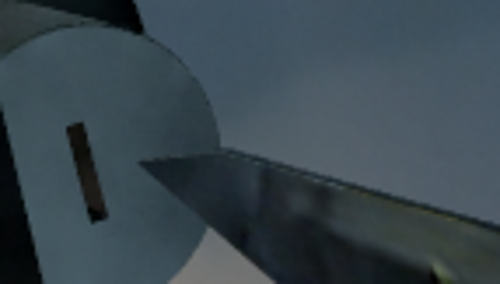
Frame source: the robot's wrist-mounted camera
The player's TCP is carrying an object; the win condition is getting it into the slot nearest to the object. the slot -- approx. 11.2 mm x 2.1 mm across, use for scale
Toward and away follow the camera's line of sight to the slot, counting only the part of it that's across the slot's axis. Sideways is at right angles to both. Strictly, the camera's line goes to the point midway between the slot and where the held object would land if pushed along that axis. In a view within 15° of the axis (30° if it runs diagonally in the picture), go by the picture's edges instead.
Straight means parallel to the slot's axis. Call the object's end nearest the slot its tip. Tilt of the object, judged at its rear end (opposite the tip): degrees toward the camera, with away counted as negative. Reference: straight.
-9°
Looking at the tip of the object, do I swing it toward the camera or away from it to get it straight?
Away
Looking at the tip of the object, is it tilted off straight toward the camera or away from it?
Toward
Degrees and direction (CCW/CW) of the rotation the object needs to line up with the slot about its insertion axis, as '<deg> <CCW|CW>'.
14 CCW
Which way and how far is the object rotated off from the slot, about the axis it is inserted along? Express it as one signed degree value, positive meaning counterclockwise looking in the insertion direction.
-14°
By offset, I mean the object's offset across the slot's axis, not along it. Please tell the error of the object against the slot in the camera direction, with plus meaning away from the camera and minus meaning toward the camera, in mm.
+3.2 mm
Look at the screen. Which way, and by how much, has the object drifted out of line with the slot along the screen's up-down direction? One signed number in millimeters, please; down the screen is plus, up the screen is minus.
-3.5 mm
